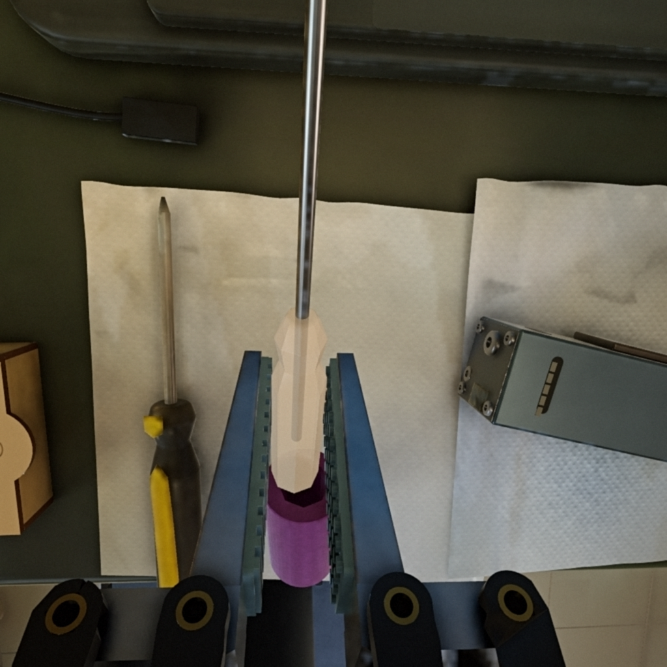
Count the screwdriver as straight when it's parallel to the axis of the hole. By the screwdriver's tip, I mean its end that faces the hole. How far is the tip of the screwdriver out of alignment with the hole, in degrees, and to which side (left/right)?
2 degrees, left
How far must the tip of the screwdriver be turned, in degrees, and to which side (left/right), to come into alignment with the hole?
2 degrees, right
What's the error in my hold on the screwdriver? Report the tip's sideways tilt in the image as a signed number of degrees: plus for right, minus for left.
-2°
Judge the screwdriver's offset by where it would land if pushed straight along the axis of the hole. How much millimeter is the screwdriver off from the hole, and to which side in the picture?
3.2 mm to the left
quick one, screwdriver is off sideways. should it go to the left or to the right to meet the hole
to the right
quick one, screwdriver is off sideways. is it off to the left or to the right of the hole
to the left
